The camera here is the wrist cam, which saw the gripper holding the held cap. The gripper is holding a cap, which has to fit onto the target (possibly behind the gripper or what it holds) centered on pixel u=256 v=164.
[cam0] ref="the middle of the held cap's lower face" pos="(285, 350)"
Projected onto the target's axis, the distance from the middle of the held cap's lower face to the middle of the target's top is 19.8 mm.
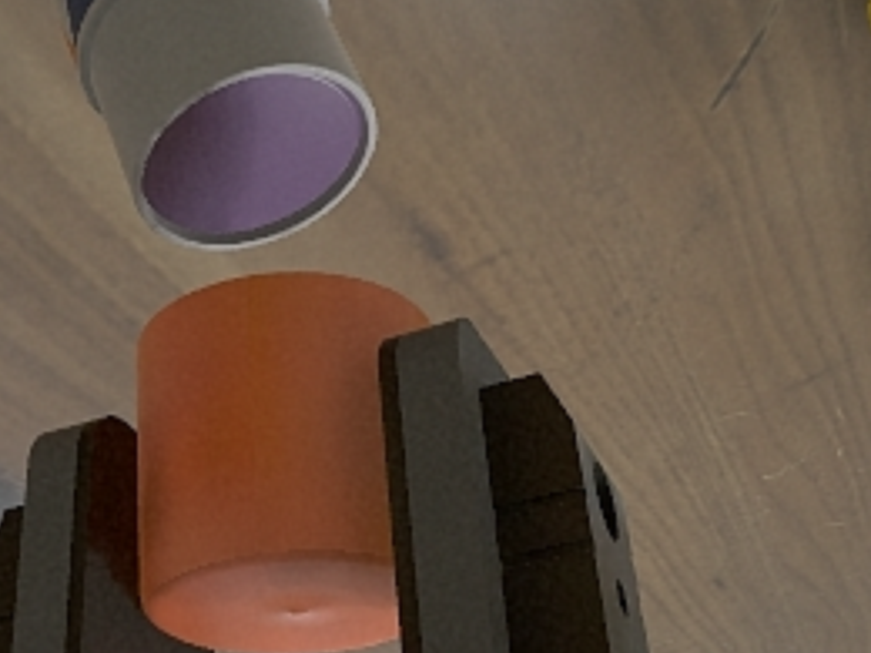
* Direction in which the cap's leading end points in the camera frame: [-0.03, -0.89, 0.46]
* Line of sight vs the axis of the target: 50°
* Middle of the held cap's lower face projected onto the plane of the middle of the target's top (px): (222, 194)

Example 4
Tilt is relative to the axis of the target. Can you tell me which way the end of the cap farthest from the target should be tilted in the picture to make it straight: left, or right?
Right

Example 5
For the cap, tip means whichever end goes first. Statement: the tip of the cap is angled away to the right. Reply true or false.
true

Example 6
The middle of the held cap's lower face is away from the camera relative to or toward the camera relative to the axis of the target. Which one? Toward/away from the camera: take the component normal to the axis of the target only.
Away

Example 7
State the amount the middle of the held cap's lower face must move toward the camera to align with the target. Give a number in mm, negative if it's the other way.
2.2

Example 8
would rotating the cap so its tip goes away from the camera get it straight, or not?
yes

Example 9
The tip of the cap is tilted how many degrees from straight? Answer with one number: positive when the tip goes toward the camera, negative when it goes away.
+2°
